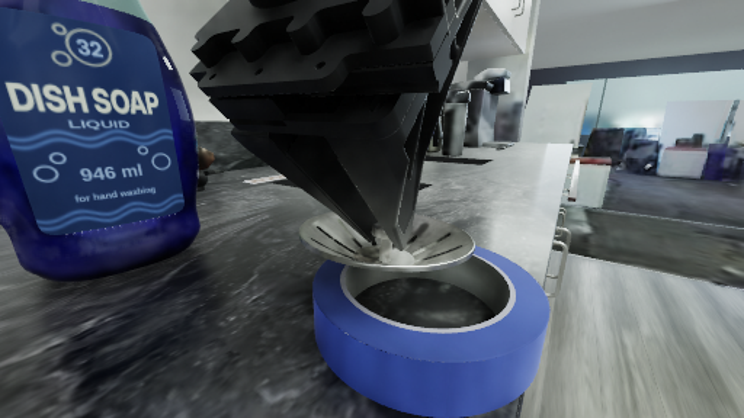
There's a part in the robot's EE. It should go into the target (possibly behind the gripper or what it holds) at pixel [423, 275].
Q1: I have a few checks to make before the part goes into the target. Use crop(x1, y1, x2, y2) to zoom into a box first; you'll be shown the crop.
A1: crop(200, 38, 580, 418)
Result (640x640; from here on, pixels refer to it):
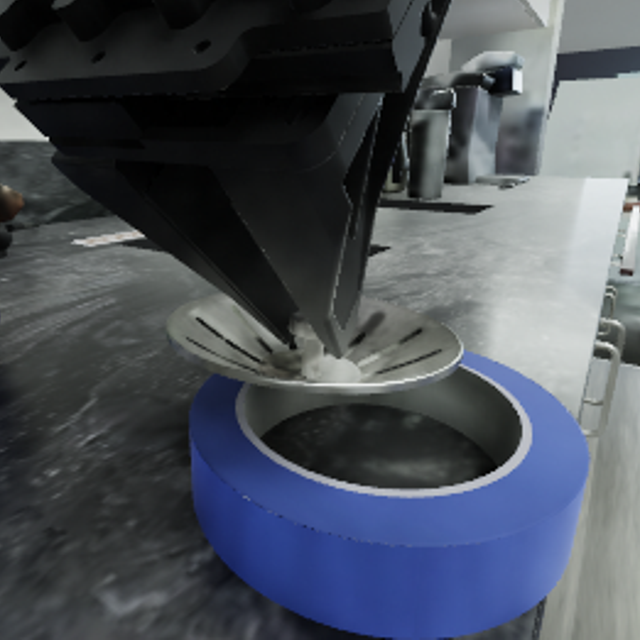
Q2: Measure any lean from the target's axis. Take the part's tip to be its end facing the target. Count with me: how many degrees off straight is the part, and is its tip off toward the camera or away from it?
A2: 3 degrees, toward the camera.
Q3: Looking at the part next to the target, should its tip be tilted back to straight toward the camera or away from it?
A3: Its tip should be tilted back away from the camera.
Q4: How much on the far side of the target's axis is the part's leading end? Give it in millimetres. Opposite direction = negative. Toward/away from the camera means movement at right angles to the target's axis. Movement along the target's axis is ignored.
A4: 3.3
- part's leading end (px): (309, 375)
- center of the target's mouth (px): (376, 399)
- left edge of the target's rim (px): (245, 391)
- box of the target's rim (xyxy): [244, 347, 521, 489]
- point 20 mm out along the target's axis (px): (380, 335)
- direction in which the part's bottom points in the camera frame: [-0.06, 0.97, 0.24]
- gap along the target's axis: 5.0 mm
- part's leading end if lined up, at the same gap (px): (377, 384)
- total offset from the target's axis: 20.3 mm
